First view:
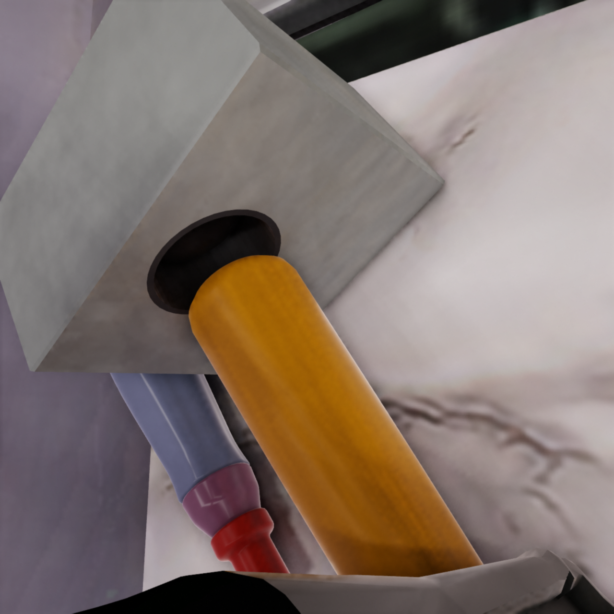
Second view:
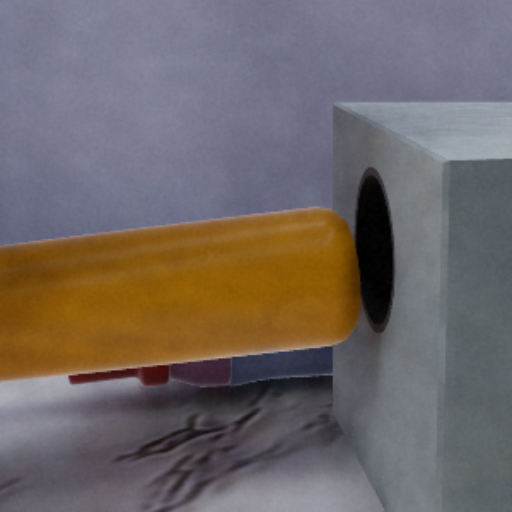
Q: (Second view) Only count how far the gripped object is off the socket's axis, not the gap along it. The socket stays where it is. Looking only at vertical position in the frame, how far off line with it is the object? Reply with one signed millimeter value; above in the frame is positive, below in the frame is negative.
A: -2.9 mm

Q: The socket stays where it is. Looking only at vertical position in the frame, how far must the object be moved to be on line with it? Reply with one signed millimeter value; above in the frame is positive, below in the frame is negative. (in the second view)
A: +2.9 mm

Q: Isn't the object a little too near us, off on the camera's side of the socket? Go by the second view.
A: No

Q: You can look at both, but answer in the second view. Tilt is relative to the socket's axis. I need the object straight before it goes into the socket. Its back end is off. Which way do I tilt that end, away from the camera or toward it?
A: Toward the camera.

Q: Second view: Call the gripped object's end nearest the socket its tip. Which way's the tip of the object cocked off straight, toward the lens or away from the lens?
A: Toward

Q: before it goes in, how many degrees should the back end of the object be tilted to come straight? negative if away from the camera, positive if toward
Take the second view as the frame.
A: +2.4°

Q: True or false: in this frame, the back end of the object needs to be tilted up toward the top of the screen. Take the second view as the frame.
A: True
